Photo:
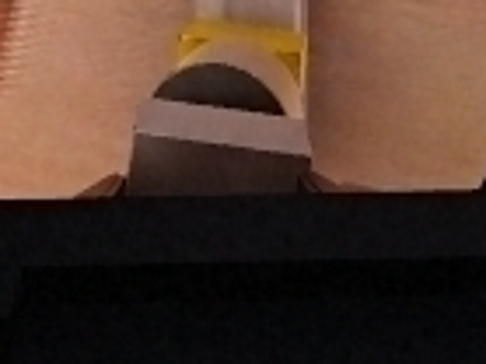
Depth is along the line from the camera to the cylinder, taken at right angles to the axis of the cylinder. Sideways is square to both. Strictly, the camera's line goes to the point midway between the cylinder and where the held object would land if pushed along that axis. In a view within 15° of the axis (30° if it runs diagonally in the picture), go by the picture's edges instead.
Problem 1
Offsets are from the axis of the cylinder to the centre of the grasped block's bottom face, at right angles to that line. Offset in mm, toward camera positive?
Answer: -4.1 mm
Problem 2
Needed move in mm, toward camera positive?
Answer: 4.1 mm
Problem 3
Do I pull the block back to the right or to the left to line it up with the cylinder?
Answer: left
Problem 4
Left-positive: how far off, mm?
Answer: -2.8 mm
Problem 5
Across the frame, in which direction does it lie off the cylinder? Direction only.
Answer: right
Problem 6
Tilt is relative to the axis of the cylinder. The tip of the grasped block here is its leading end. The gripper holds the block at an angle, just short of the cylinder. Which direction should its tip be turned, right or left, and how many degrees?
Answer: Right, 13 degrees
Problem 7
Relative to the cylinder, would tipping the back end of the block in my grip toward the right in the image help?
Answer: No
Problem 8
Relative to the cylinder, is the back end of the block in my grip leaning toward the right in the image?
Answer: Yes
